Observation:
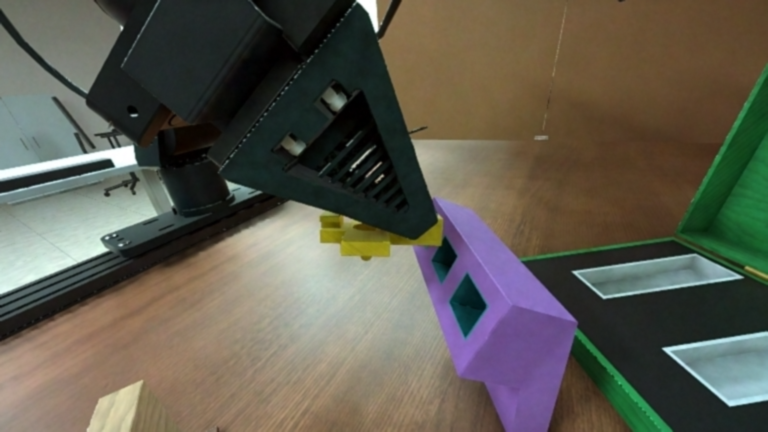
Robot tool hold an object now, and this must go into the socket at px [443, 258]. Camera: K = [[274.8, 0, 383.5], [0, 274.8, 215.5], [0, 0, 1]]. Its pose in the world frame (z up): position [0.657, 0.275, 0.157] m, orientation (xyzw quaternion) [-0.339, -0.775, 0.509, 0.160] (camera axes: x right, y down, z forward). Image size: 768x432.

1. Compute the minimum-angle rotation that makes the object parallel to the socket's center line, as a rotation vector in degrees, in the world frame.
[-15, -14, 5]

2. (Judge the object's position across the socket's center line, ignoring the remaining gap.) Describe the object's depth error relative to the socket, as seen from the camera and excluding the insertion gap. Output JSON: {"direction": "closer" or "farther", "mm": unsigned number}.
{"direction": "closer", "mm": 2.8}

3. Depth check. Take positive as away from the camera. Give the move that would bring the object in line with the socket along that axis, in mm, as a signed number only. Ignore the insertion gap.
+2.8

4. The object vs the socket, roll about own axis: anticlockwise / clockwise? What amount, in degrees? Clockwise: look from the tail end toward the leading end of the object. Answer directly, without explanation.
12° anticlockwise

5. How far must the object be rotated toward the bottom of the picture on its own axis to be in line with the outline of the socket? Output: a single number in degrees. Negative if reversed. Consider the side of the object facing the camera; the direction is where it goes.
12

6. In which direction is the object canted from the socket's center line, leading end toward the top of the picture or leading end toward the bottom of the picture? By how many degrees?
16° up

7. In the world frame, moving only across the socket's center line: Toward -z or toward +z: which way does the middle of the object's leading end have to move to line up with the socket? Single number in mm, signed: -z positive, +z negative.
12.1

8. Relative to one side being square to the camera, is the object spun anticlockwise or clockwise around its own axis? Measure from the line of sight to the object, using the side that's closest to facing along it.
Clockwise

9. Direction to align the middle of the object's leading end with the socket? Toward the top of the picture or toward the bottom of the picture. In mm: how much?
13.6 mm down

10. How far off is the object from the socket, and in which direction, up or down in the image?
13.6 mm up

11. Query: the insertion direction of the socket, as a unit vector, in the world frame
[-0.70, 0.55, -0.46]

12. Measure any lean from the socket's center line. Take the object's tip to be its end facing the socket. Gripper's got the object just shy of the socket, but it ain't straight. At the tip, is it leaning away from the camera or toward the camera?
Toward

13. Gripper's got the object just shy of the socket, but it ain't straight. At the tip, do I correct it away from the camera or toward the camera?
Away
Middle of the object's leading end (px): (439, 228)
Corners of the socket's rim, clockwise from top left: (445, 235), (457, 256), (441, 283), (431, 260)
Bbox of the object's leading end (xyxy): [435, 212, 443, 246]
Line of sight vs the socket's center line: 62°
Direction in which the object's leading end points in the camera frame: [1.00, 0.02, 0.00]
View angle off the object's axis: 79°
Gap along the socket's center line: 8.3 mm
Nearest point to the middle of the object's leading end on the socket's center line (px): (428, 254)
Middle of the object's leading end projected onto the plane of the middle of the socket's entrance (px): (454, 233)
